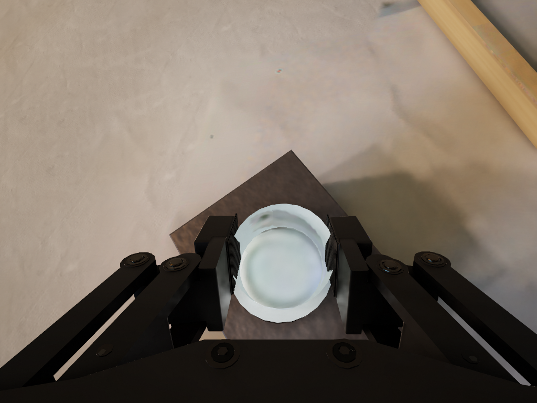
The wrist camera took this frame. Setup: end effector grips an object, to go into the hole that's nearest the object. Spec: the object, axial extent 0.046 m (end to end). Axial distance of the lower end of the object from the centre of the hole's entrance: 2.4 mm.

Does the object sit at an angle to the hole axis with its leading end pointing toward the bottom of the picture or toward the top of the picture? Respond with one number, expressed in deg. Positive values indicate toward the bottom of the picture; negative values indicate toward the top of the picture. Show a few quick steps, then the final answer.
Leading end at [280, 273]
30 mm back along its center line: [280, 263]
If it were straight, that would be at [268, 262]
The difference has a component of 0.9 px toward the bottom of the picture
At about 3.05 px/mm, that's 0.9 / 3.05 = 0.3 mm
Its tail end leans asin(0.3 / 30) = 1° that way, so its leading end points toward the top of the picture
Final answer: -1
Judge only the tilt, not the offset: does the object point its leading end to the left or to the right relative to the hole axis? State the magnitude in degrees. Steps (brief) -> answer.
Leading end at [280, 273]
30 mm back along its center line: [280, 263]
If it were straight, that would be at [268, 262]
The difference has a component of 11.9 px to the right
At about 3.0 px/mm, that's 11.9 / 3.0 = 4.0 mm
Its tail end leans asin(4.0 / 30) = 8° that way, so its leading end points to the left
Final answer: 8 deg left
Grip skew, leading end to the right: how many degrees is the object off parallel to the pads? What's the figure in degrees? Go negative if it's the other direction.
0
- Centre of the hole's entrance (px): [280, 274]
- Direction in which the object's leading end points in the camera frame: [0.04, 0.34, 0.94]
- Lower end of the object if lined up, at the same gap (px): [279, 273]
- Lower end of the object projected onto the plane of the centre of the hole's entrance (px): [281, 274]
